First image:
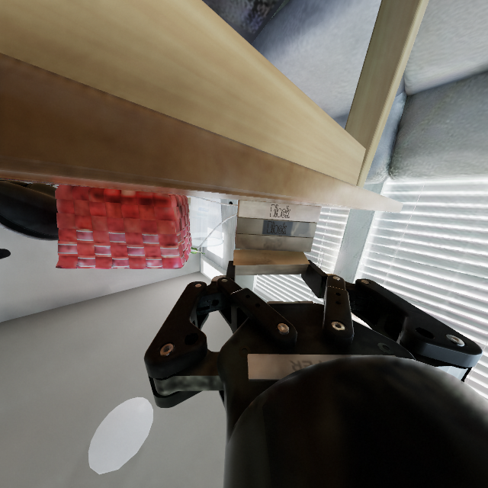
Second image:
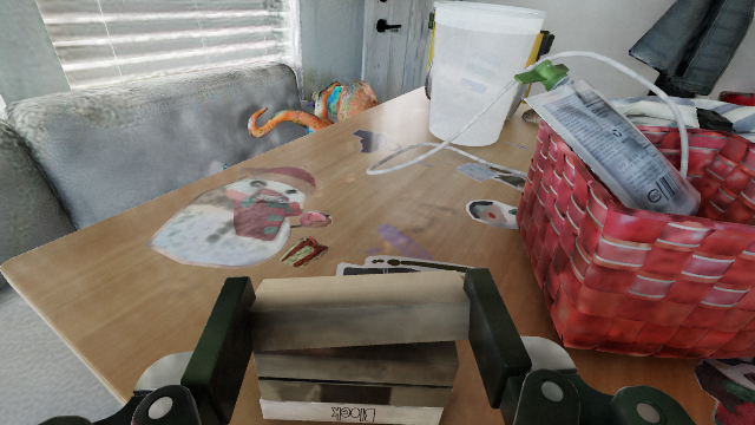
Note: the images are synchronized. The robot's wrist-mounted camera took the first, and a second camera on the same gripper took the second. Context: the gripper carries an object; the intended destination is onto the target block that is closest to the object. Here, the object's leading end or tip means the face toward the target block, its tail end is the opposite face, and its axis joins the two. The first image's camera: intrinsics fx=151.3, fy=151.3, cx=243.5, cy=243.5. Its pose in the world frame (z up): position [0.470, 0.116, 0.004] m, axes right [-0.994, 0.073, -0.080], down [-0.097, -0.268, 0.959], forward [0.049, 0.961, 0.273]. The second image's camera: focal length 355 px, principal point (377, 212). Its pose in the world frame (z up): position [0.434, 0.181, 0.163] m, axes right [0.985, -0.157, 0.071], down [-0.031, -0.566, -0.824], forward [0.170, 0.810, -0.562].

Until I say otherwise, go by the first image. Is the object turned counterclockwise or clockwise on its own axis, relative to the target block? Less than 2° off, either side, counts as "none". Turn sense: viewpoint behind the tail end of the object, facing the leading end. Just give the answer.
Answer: Counterclockwise
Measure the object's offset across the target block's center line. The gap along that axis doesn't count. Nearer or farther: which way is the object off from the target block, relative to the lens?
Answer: Nearer
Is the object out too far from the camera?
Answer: No
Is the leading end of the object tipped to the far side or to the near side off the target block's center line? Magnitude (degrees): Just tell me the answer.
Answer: 20.5° to the near side
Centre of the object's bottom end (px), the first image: (269, 256)
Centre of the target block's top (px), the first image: (270, 246)
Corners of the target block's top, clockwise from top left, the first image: (234, 241), (299, 245), (311, 252), (235, 249)
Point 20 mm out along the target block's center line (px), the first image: (268, 264)
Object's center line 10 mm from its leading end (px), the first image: (268, 263)
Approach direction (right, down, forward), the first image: [0.08, -0.96, -0.27]
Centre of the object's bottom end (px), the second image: (362, 325)
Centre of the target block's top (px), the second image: (359, 330)
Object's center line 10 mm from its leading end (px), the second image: (361, 300)
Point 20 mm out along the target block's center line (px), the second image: (361, 294)
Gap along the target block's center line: 8.8 mm
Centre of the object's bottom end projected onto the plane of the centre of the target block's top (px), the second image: (361, 340)
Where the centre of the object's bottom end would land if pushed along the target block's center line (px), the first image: (271, 248)
